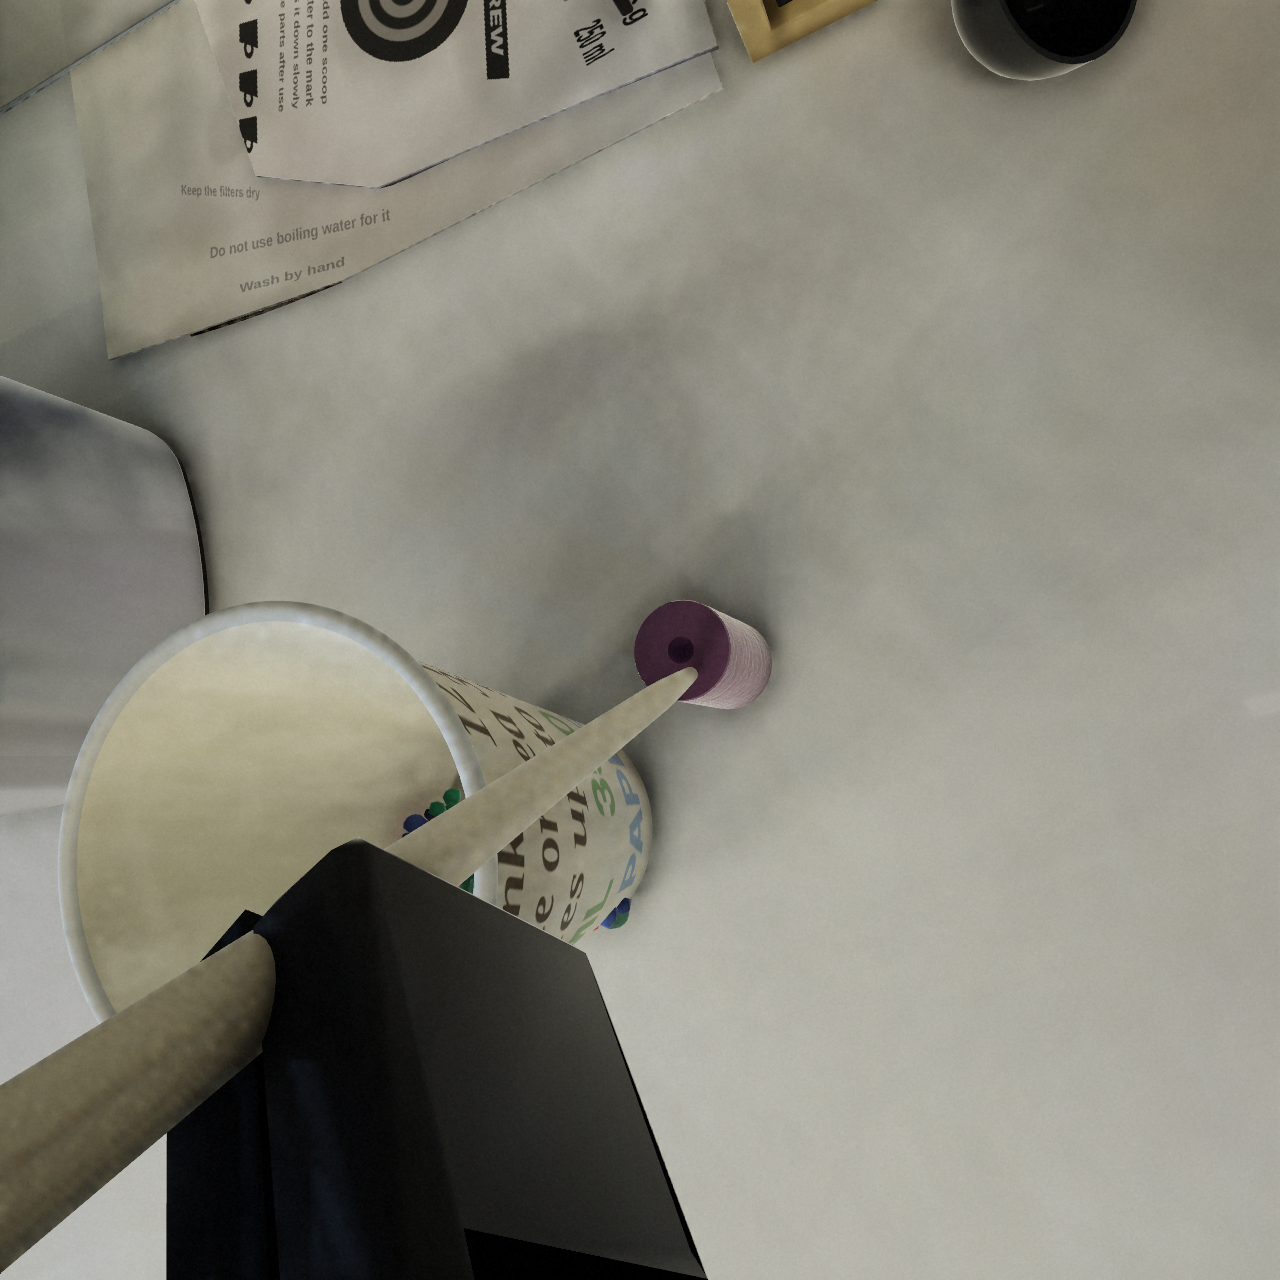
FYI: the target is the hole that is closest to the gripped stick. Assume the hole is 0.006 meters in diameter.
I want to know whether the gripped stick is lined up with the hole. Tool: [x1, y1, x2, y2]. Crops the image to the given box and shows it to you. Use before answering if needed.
[630, 630, 760, 760]
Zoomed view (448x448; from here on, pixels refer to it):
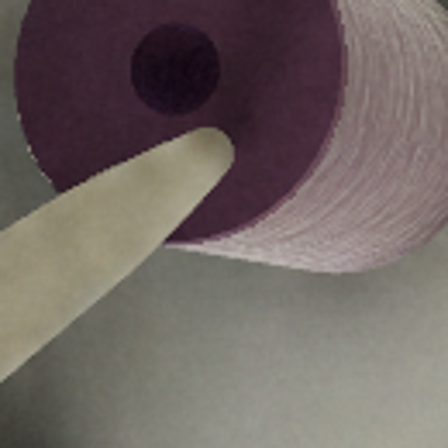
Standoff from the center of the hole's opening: 3 mm

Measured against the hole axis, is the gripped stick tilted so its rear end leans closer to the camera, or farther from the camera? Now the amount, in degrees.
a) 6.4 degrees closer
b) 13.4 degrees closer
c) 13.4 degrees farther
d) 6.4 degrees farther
b

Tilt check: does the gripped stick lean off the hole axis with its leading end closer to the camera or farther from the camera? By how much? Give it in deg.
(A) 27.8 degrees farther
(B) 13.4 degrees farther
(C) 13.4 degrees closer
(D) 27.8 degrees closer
B

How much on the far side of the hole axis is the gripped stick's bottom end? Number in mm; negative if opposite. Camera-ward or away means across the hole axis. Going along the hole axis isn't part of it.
-5
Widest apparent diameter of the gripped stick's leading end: 54 px
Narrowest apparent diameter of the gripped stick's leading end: 53 px
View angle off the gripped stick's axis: 8.7 degrees
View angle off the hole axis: 19.6 degrees
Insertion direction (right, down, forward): [0.36, 0.11, 0.93]
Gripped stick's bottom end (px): [208, 152]
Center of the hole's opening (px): [175, 69]
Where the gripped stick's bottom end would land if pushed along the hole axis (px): [224, 156]
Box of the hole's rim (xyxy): [130, 21, 220, 116]
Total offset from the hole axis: 7 mm
